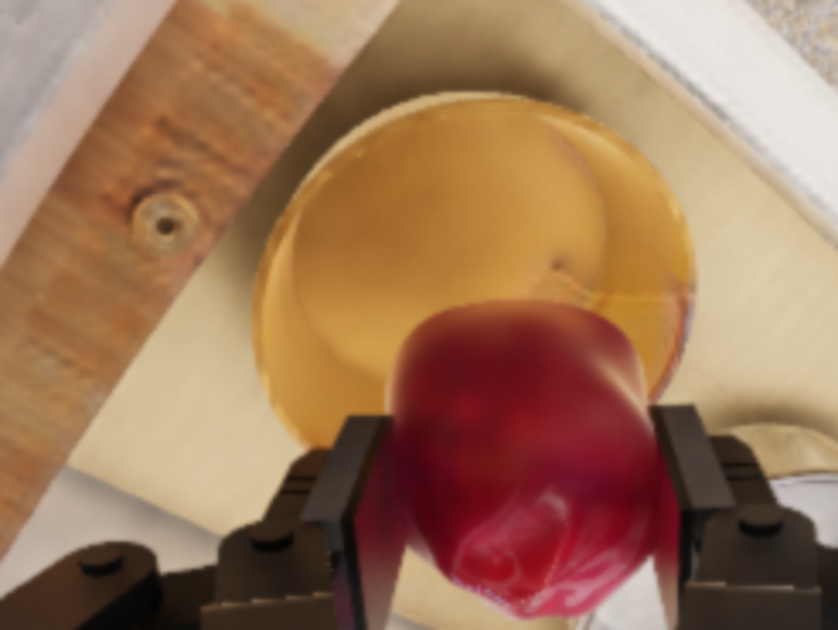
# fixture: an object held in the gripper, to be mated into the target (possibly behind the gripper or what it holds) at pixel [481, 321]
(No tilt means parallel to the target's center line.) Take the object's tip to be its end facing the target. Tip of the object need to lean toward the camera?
Yes

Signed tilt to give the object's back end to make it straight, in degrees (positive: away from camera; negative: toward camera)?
+3°

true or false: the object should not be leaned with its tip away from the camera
true

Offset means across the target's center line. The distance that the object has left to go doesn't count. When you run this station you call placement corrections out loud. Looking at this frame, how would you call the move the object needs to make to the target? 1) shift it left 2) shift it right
2

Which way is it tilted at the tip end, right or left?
right

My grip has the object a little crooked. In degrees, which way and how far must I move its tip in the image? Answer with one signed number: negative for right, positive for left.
6°
